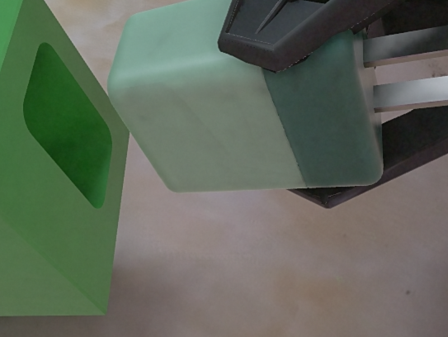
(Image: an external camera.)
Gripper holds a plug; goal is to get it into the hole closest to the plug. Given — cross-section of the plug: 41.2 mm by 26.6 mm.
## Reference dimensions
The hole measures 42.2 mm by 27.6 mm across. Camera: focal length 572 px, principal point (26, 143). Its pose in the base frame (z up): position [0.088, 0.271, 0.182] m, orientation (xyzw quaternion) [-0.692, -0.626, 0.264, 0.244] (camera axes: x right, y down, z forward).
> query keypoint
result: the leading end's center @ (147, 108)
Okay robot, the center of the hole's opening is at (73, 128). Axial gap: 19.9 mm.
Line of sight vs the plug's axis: 66.0 degrees
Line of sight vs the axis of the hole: 63.0 degrees
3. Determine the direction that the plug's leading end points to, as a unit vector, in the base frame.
[-0.39, -0.80, -0.45]
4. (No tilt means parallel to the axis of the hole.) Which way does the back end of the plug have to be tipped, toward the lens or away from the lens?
Away from the lens
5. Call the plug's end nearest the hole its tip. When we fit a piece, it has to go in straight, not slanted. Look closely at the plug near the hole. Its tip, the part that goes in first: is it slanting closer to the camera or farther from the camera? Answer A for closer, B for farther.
B
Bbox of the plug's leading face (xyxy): [98, 9, 185, 199]
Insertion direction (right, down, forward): [-0.83, 0.17, 0.53]
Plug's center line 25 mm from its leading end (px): (256, 93)
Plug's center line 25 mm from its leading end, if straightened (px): (257, 85)
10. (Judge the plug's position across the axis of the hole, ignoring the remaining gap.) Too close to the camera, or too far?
Too far.
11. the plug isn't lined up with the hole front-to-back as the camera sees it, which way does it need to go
forward, toward the camera
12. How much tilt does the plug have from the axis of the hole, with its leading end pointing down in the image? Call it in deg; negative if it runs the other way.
-3.7
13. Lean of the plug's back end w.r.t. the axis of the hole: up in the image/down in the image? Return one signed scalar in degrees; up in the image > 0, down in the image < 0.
-3.7
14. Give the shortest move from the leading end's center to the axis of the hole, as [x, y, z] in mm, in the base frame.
[1.5, -0.5, 0.0]
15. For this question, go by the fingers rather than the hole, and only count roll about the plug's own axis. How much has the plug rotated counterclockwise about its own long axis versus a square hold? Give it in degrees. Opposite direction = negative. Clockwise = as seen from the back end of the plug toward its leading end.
-0.3
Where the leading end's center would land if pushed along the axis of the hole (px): (74, 123)
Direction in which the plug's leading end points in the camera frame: [-0.80, 0.09, 0.59]
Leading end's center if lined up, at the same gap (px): (146, 113)
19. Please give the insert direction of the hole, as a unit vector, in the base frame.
[-0.30, -0.84, -0.45]
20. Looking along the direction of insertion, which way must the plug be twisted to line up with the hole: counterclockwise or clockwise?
counterclockwise
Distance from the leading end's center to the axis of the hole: 1.6 mm
